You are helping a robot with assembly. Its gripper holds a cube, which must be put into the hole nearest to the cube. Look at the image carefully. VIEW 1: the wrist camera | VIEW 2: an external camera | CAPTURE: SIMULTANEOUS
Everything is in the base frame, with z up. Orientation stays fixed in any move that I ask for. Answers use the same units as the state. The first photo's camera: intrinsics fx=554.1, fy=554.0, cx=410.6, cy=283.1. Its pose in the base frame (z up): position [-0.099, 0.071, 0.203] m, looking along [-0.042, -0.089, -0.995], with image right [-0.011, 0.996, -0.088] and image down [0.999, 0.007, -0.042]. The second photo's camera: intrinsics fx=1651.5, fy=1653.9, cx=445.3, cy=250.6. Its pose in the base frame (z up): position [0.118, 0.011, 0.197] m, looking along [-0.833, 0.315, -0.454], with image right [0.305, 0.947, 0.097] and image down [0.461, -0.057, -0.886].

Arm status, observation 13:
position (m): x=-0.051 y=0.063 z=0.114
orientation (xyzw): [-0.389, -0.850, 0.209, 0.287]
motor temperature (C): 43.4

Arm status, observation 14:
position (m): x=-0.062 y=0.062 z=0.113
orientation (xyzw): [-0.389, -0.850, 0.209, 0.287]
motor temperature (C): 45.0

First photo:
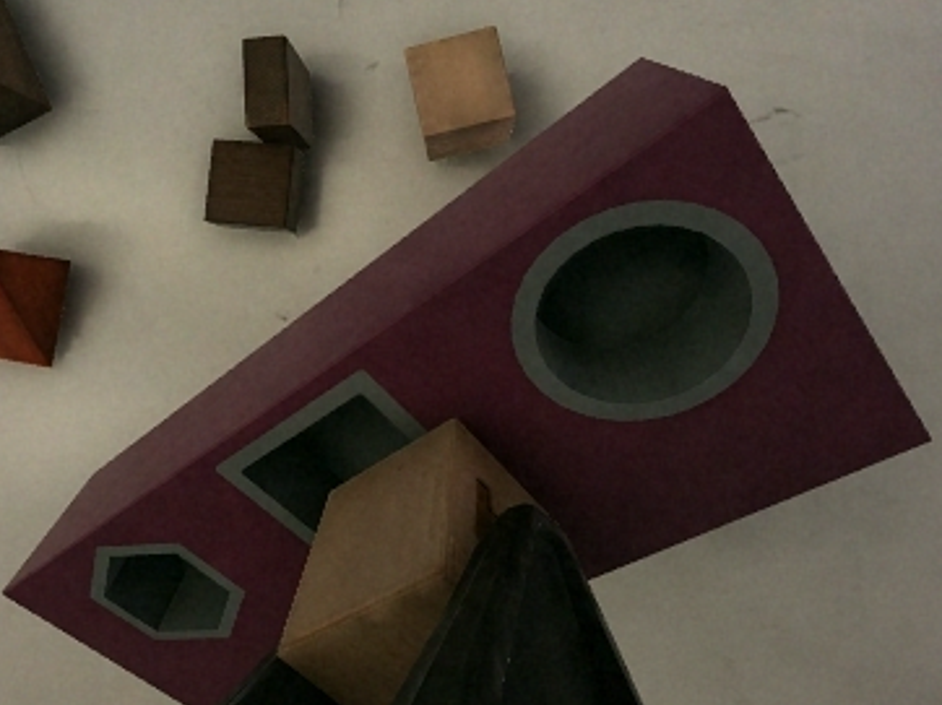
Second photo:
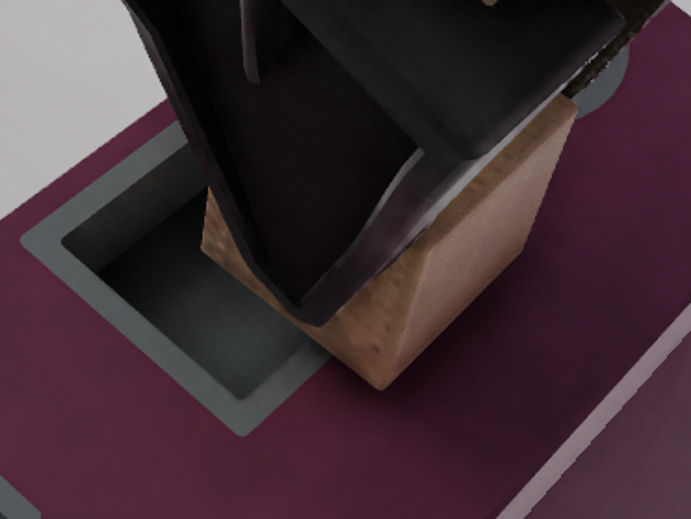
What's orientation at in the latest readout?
[-0.389, -0.850, 0.209, 0.287]

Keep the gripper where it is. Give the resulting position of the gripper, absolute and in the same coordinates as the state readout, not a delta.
x=-0.062 y=0.062 z=0.113
